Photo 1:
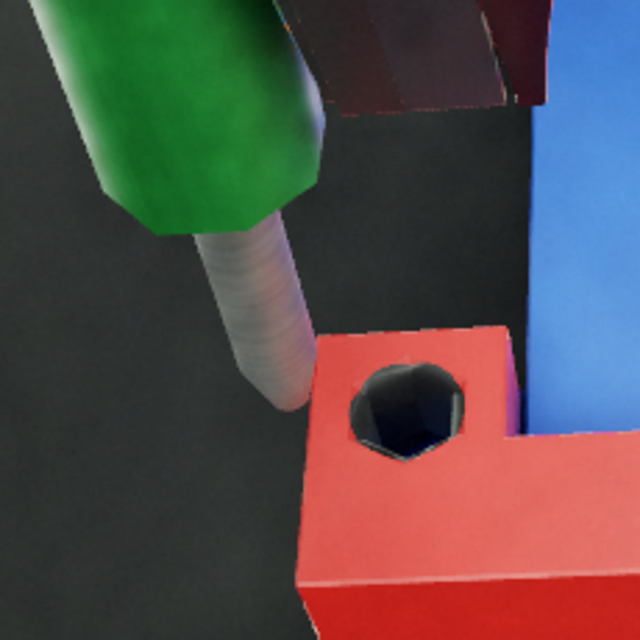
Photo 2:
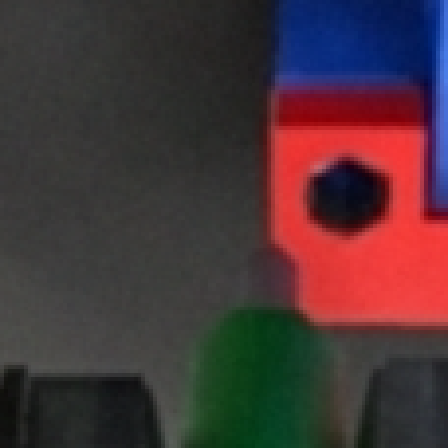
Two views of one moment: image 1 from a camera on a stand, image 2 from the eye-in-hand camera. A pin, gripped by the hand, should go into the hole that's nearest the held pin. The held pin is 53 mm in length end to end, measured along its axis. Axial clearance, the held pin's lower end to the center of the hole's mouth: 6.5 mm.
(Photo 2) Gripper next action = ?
Tilt the pin's back end 4° away from the viewer, pivoting on its leading end. Move the pin 7.8 mm to the right and 3.2 mm toward the viewer. Then slide it straight in.
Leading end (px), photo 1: (291,397)
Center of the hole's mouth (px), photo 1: (407,408)
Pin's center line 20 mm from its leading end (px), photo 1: (232,208)
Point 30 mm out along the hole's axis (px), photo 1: (336,143)
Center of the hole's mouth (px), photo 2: (347,196)
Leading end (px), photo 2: (271,252)
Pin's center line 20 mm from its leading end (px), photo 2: (267,348)
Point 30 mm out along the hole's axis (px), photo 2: (350,354)
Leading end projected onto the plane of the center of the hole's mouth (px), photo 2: (273,221)
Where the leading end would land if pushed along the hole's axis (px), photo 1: (308,445)
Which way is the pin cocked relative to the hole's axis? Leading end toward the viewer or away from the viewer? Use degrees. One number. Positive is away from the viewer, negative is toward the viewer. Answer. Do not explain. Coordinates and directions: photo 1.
-3
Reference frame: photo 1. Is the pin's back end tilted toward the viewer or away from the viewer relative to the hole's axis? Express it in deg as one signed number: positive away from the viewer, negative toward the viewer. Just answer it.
3
